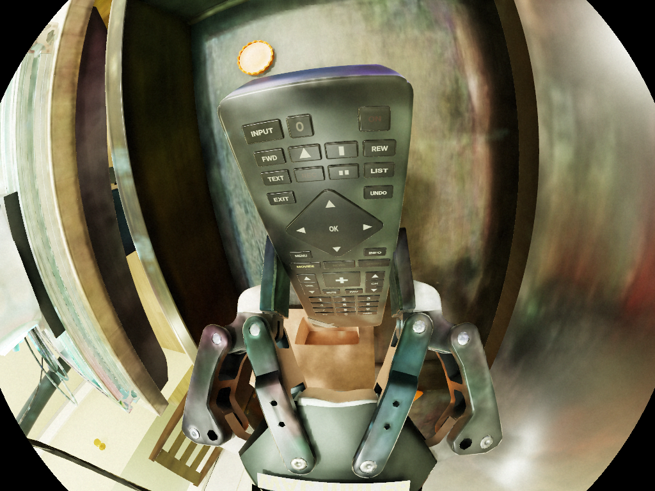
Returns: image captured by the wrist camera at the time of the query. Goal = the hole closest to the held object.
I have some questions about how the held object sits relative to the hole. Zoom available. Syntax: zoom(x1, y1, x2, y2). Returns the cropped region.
zoom(170, 10, 520, 360)
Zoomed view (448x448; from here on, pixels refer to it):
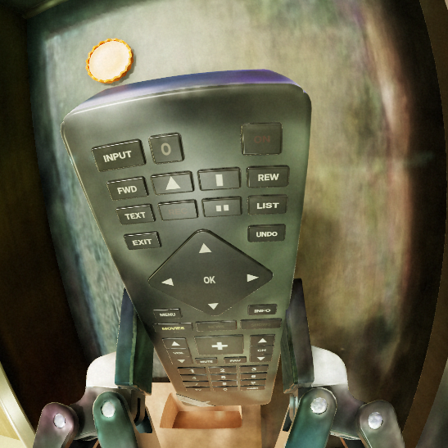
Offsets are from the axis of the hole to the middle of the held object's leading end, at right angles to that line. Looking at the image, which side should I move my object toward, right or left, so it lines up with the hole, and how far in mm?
Left, 18 mm
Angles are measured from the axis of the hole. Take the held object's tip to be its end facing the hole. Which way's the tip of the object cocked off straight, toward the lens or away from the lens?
Away
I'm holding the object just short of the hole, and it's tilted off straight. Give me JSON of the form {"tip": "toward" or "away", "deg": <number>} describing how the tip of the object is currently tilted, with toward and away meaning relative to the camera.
{"tip": "away", "deg": 13}
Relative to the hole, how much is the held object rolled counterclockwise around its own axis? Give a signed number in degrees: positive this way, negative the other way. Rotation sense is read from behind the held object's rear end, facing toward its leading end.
1
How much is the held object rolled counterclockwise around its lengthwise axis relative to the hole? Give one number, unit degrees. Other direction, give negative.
1
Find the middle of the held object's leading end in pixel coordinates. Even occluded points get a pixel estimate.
(226, 386)
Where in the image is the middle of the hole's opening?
(201, 409)
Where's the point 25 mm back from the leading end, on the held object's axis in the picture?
(223, 368)
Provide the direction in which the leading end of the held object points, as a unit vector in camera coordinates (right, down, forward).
[0.12, 0.61, 0.78]
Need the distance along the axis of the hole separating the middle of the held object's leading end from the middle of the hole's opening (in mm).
24 mm
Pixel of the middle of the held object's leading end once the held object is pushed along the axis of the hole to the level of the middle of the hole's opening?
(229, 406)
